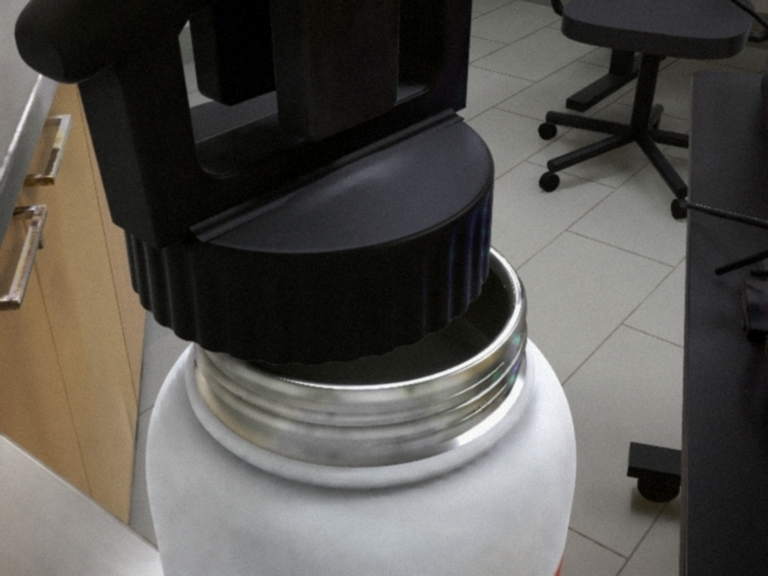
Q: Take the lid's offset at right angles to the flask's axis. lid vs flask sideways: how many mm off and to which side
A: 9.1 mm, left
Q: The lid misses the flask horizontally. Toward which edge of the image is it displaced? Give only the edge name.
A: left
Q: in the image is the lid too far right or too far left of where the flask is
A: too far left
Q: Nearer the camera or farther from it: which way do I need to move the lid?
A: Nearer the camera.
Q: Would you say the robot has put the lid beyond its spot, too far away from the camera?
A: Yes
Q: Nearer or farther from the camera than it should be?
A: farther
